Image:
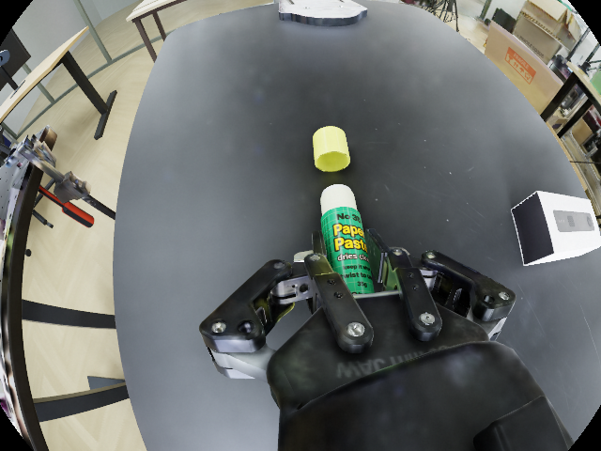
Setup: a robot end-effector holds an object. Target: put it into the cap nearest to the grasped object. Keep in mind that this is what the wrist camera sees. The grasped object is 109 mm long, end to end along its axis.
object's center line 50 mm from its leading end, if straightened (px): (342, 254)
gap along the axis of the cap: 29.4 mm
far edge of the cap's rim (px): (333, 171)
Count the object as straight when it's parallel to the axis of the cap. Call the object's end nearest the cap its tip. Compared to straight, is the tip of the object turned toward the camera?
No
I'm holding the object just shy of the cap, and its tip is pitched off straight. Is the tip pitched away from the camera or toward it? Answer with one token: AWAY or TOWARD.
AWAY
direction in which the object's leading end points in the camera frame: [-0.03, -0.82, 0.56]
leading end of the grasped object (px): (336, 194)
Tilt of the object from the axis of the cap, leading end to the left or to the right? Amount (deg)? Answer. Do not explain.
left, 2 deg
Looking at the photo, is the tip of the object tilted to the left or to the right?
To the left.
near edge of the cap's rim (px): (331, 152)
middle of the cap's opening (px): (332, 162)
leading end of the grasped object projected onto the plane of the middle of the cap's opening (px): (333, 164)
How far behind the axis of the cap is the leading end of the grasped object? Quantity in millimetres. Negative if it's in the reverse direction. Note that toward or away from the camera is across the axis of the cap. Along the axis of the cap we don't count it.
+3.7
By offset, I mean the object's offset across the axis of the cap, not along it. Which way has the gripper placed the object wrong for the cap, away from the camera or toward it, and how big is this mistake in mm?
Away from the camera, 3.7 mm.
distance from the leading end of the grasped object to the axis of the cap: 3.7 mm
